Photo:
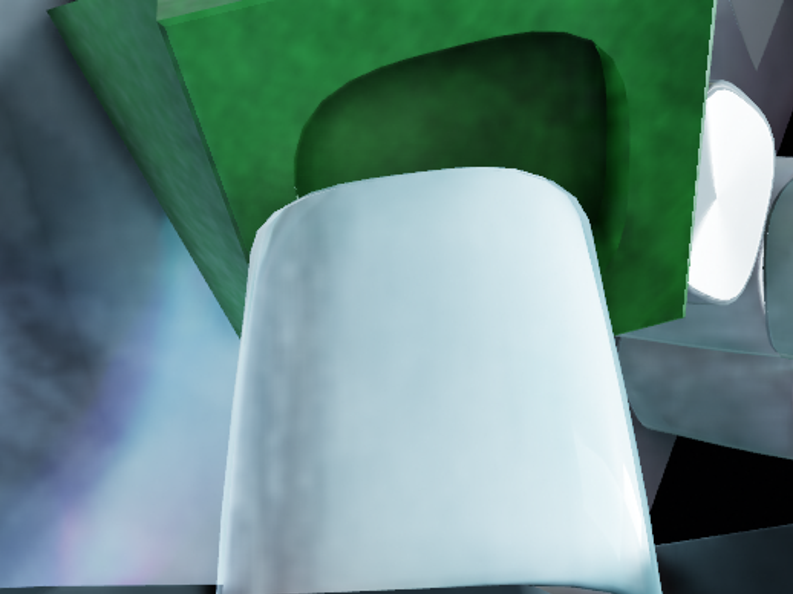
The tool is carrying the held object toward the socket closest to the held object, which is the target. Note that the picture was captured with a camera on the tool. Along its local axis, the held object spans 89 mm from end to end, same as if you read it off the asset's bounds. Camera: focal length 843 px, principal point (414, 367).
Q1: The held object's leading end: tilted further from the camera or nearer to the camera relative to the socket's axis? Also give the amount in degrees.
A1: 5° nearer
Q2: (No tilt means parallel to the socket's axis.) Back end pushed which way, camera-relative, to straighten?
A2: Toward the camera.
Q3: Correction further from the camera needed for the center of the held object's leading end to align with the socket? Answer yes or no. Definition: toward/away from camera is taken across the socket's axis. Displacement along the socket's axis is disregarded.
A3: no
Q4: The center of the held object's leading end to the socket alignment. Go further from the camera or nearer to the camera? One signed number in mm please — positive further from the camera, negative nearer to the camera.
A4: -11.1
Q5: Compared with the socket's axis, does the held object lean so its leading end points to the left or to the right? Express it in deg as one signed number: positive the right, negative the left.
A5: +12
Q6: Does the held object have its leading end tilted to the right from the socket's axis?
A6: yes
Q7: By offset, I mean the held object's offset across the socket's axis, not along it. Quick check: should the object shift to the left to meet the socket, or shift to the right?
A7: It should shift to the right.
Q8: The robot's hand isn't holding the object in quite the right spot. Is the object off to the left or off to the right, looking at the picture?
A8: It's off to the left.
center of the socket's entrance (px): (470, 206)
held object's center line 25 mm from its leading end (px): (432, 378)
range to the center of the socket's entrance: 19.9 cm
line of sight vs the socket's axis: 36°
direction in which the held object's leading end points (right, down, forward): [-0.03, -0.79, 0.62]
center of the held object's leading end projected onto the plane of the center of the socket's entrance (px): (419, 269)
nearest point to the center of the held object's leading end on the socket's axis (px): (481, 230)
